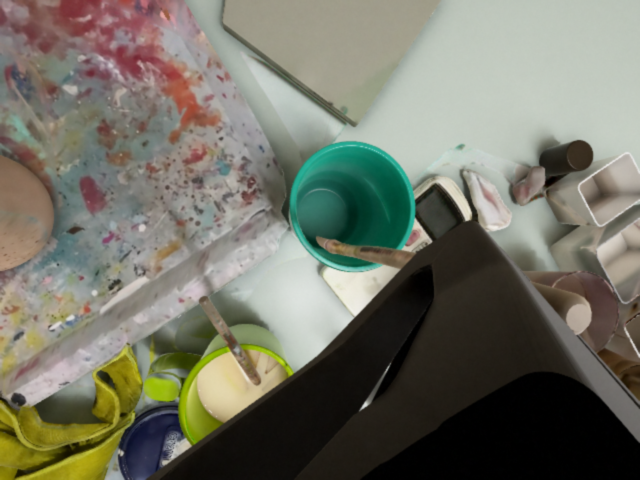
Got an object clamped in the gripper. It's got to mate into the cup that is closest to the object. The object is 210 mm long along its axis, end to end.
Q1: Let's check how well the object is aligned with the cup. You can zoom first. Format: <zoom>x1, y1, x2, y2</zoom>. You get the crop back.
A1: <zoom>150, 80, 510, 440</zoom>
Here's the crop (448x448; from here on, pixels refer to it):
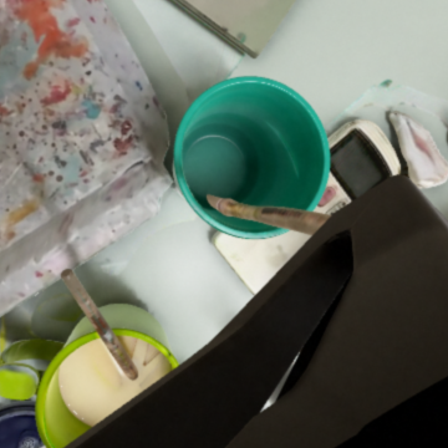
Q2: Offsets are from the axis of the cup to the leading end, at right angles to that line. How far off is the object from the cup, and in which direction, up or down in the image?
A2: 21.5 mm down
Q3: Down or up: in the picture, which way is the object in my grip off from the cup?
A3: down
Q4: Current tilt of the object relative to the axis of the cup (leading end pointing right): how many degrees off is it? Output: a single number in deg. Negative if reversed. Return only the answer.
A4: 0
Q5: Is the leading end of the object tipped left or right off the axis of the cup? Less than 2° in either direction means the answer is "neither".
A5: neither
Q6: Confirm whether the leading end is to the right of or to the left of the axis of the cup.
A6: left
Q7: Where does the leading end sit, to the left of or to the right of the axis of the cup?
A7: left
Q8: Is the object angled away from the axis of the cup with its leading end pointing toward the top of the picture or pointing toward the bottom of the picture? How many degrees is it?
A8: up, 1°
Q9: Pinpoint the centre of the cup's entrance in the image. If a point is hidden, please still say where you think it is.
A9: x=253, y=158
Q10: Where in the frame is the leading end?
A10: x=209, y=199
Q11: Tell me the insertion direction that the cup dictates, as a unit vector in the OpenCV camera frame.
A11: [-0.15, -0.02, 0.99]
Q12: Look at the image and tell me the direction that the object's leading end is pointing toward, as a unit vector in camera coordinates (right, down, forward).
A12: [-0.15, -0.04, 0.99]
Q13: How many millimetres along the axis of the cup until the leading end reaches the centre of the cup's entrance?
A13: Hard to tell when looking along the axis: about 9 to 37 mm. A look from the side would help.
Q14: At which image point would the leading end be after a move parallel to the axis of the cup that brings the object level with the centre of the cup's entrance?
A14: x=205, y=198
